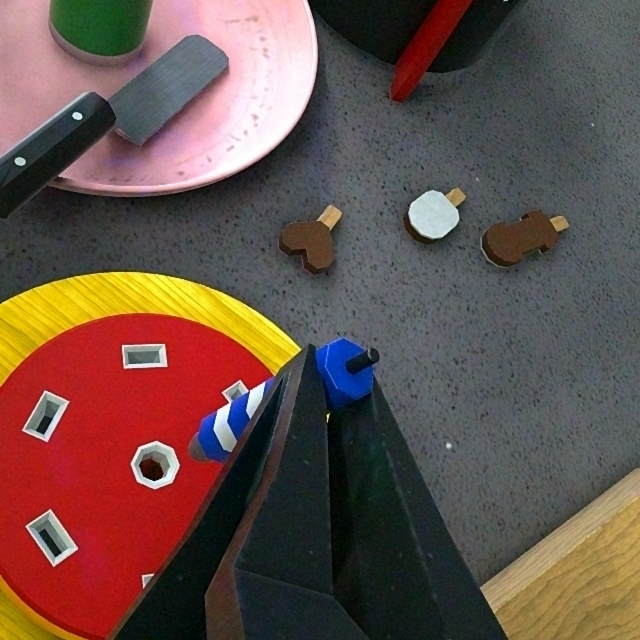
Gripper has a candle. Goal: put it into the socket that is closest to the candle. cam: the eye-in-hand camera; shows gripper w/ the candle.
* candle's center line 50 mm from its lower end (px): (317, 385)
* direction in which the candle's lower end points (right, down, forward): [-0.60, 0.39, 0.70]
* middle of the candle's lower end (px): (197, 450)

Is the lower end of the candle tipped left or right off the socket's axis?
left

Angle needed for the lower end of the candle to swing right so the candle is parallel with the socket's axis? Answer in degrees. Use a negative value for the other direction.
16
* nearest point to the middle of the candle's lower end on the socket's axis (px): (191, 418)

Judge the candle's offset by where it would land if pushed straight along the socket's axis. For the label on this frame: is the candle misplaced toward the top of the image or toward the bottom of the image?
Bottom

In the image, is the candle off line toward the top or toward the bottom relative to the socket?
Toward the bottom
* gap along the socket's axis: 50.9 mm
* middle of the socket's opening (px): (155, 464)

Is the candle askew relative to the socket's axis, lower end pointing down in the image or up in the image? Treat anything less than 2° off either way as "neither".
down

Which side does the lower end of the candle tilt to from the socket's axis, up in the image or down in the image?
down
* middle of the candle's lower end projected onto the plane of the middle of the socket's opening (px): (159, 491)
